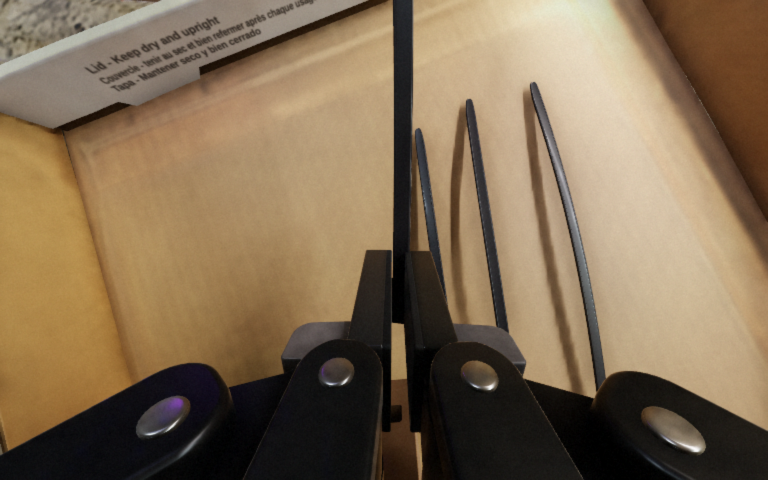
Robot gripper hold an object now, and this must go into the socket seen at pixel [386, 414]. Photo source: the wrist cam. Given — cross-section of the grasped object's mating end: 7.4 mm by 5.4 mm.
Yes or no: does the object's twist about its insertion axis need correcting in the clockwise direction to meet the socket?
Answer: No
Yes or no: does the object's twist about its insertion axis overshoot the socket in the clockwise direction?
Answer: Yes
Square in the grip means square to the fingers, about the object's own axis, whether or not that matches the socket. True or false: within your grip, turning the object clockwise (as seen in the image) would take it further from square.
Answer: True
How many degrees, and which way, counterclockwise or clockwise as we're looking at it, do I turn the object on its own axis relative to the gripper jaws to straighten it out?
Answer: 11.7 degrees counterclockwise
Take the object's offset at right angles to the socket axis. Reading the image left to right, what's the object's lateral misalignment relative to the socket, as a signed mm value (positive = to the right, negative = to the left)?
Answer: +7.2 mm
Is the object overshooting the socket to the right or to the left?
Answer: right
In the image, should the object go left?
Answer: Yes
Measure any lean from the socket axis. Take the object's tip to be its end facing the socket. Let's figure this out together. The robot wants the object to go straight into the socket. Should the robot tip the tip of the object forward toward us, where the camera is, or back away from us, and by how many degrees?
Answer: Forward toward us, 8.9 degrees.
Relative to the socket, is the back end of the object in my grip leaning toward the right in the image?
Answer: Yes
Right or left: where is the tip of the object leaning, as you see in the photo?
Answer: left
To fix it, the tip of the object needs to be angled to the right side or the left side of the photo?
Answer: It needs to be angled to the right side.
